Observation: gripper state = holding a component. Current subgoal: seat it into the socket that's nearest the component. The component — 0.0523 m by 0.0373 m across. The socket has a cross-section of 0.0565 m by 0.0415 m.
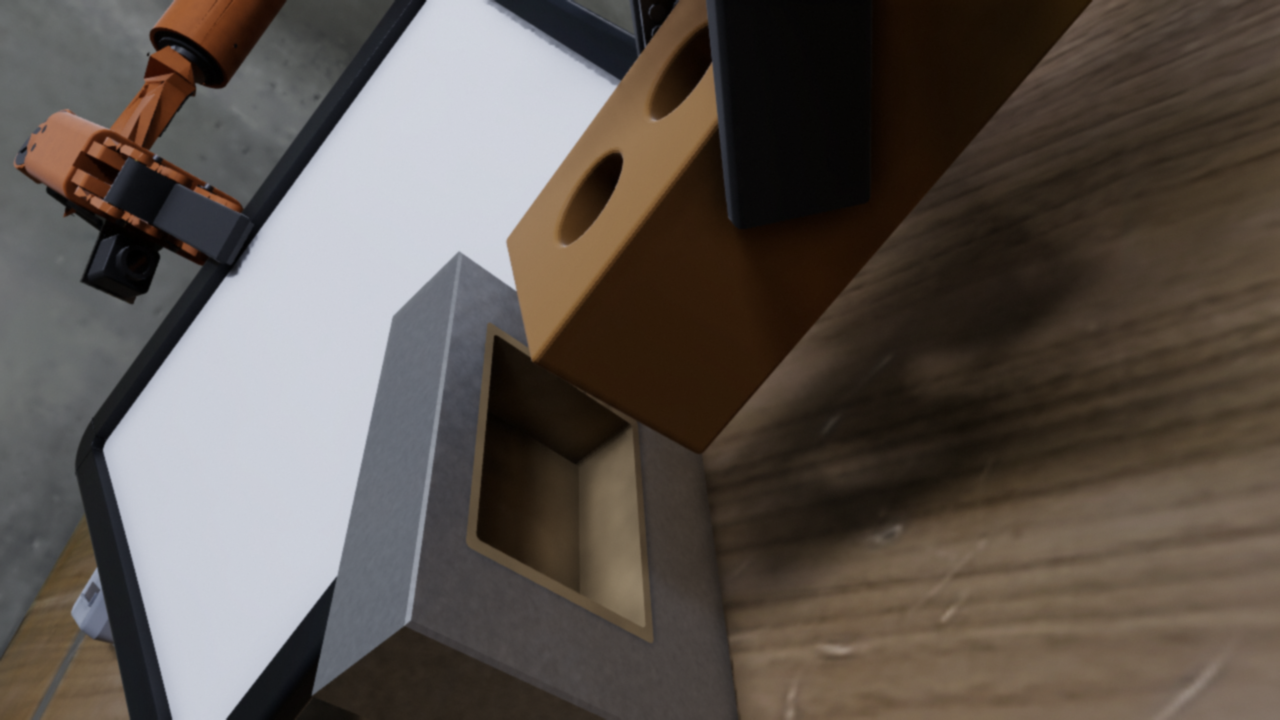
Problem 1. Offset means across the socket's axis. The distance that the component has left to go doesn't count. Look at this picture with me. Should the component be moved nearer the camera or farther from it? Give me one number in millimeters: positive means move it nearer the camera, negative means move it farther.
-1.1 mm

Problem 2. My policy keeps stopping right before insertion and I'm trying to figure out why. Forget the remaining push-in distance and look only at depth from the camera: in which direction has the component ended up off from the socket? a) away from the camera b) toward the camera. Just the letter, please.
b

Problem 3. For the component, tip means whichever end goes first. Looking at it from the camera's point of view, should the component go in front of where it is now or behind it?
behind

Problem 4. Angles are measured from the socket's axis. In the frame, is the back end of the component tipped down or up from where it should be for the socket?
up

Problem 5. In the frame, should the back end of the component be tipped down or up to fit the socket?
down

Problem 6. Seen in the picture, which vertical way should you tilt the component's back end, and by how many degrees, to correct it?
Down, 12°

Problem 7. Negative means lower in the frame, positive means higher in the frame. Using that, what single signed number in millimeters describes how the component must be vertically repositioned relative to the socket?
-16.6 mm

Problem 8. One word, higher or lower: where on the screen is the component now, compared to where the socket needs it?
higher

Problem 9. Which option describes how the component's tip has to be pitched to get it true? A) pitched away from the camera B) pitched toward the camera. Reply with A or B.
A

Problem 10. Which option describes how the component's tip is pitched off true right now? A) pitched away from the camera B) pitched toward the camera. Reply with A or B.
B
